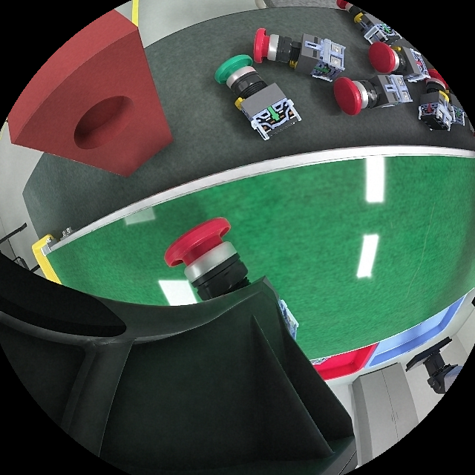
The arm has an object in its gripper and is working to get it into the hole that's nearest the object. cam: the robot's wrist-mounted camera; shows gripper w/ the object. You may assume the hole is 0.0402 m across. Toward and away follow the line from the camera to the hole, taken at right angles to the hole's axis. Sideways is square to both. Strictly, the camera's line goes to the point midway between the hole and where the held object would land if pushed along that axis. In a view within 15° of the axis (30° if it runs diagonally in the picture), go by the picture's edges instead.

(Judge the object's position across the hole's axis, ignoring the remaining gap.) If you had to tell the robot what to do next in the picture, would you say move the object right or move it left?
I'd say move it left.

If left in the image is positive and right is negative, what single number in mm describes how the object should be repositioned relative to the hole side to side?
+3.4 mm

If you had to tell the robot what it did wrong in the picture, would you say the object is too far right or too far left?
I'd say it's too far right.

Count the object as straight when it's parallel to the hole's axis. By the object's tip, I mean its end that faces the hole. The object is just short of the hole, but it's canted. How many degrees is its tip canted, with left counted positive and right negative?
-7°

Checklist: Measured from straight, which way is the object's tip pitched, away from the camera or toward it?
The tip is pitched 20° away from the camera.

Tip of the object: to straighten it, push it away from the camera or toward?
Toward

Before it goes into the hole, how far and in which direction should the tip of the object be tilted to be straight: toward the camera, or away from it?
20° toward the camera

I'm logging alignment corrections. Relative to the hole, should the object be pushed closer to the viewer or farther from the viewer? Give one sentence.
It should be pushed closer to the viewer.
